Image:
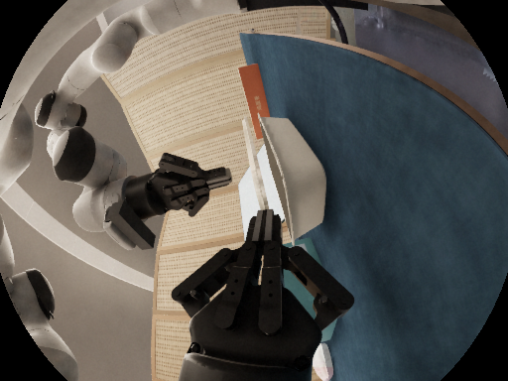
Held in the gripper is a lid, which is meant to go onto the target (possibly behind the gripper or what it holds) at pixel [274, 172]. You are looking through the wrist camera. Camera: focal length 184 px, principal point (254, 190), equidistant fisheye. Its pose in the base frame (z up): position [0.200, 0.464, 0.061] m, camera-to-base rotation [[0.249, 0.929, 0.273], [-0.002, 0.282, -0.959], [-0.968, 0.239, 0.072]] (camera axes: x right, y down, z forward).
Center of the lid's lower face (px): (260, 174)
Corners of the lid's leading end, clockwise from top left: (245, 110), (263, 180), (279, 256), (259, 172)
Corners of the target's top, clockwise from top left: (256, 108), (285, 180), (294, 253), (270, 169)
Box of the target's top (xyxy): [256, 108, 294, 253]
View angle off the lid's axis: 90 deg
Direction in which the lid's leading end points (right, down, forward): [0.97, -0.23, -0.05]
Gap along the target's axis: 18.8 mm
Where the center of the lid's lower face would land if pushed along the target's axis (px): (273, 171)
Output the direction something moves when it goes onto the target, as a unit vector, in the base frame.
[0.00, 0.00, -1.00]
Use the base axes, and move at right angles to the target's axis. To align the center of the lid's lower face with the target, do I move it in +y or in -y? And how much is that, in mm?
Hard to tell from this view: probably between 15.0 mm -y and 12.0 mm +y. I'd look again from closer, or from another side.
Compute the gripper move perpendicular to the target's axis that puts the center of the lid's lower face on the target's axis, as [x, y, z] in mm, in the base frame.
[0.9, 4.4, 0.0]
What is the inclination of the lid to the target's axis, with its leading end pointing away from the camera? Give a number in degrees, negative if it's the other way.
1
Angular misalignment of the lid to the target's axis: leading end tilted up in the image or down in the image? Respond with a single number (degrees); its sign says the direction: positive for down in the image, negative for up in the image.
1
